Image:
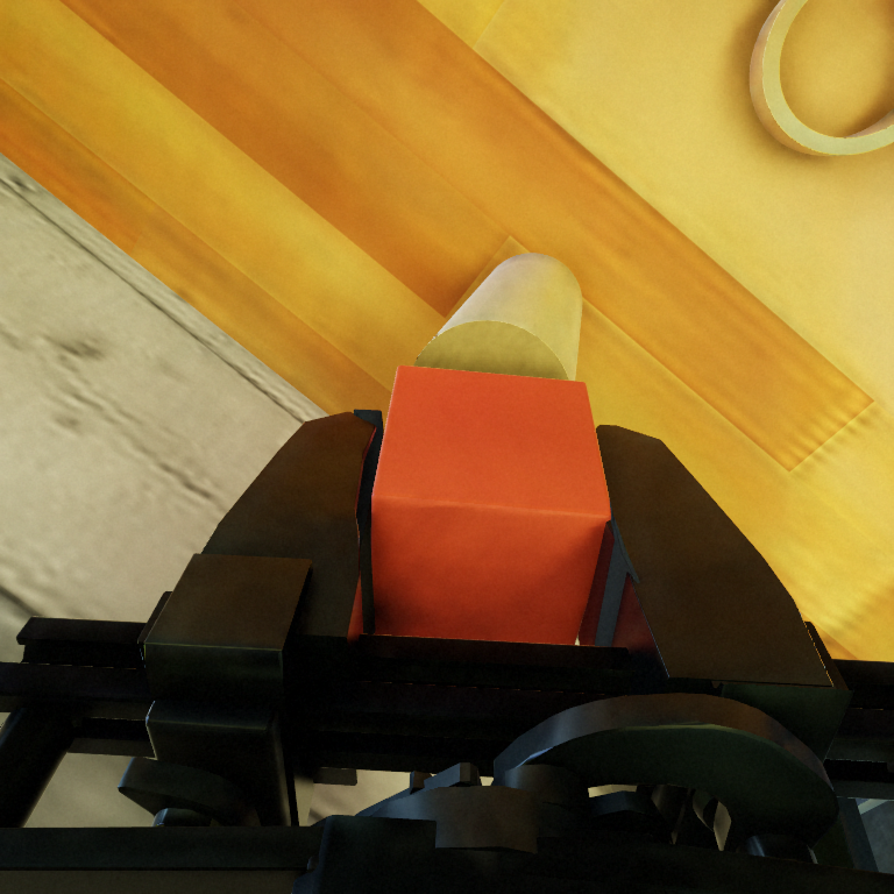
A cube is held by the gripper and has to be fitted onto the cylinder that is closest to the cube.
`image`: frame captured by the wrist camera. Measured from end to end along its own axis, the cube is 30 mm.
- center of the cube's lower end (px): (482, 447)
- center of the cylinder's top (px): (487, 403)
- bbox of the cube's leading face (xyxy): [391, 362, 586, 520]
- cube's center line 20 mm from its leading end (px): (481, 531)
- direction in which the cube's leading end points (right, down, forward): [0.05, -0.60, 0.80]
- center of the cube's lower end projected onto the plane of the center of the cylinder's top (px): (488, 430)
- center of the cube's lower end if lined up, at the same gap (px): (480, 419)
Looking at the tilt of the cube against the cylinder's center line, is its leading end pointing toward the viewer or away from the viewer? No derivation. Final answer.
toward
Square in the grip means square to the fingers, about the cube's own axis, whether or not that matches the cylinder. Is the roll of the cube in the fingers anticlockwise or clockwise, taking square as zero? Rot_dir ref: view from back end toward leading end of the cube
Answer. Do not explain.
clockwise
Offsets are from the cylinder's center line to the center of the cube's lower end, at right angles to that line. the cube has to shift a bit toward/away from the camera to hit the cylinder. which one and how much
toward, 4.6 mm
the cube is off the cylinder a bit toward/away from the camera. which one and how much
away, 4.6 mm
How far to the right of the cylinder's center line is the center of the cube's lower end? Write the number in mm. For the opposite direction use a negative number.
+2.0
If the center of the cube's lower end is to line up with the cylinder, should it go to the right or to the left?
left
